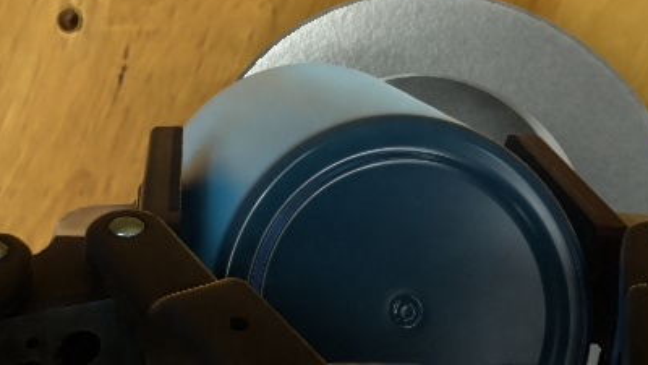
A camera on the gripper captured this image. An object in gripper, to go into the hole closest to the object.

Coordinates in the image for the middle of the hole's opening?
[422, 231]

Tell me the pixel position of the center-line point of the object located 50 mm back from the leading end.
[356, 265]

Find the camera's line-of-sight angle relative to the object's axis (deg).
12.3°

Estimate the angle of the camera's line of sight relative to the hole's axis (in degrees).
9.1°

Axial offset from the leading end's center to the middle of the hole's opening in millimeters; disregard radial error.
Hard to tell when looking along the axis: probably 6 to 29 mm. A look from the side would help.

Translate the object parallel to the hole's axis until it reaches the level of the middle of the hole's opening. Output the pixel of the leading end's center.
[319, 214]

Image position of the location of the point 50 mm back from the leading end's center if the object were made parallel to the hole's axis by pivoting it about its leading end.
[275, 266]

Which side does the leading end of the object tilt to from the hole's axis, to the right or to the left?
left

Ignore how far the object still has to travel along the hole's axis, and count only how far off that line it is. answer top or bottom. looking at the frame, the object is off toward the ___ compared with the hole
top

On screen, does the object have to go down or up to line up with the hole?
Down

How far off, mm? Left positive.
26 mm

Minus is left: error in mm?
-26 mm
